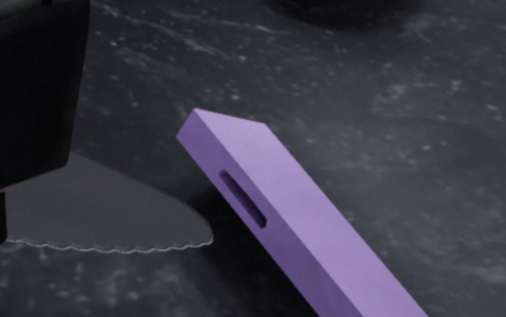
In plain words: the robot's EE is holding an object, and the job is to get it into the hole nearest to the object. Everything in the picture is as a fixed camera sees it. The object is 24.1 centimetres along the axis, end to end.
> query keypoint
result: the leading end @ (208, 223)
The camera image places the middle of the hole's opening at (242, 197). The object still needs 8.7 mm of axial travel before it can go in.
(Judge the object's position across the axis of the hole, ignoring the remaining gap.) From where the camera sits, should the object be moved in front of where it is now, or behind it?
in front
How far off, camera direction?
2.9 mm too far from the camera.
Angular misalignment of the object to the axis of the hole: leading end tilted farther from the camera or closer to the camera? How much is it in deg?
Closer, 1 degree
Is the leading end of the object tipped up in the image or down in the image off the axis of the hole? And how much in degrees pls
0 degrees
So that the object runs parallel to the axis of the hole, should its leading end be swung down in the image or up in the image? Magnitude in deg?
0 degrees
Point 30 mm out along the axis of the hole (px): (165, 183)
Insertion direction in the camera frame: [0.67, 0.14, 0.73]
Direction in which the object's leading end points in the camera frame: [0.68, 0.14, 0.72]
